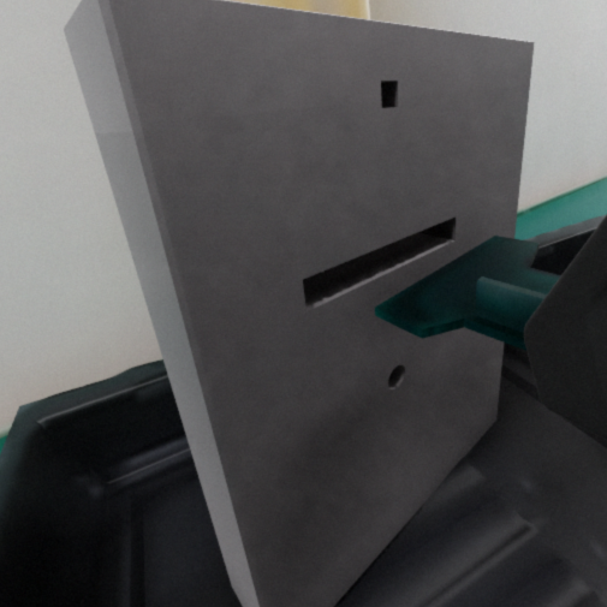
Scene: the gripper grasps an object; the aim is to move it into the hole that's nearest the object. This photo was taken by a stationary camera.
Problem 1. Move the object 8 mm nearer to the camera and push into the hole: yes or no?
No. Turn the object 3 degrees clockwise, as seen from its back end. Then make that move, and slide it straight in.
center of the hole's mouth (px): [393, 256]
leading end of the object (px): [441, 268]
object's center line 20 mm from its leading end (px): [526, 294]
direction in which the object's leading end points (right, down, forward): [-0.68, -0.24, 0.69]
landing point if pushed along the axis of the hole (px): [413, 260]
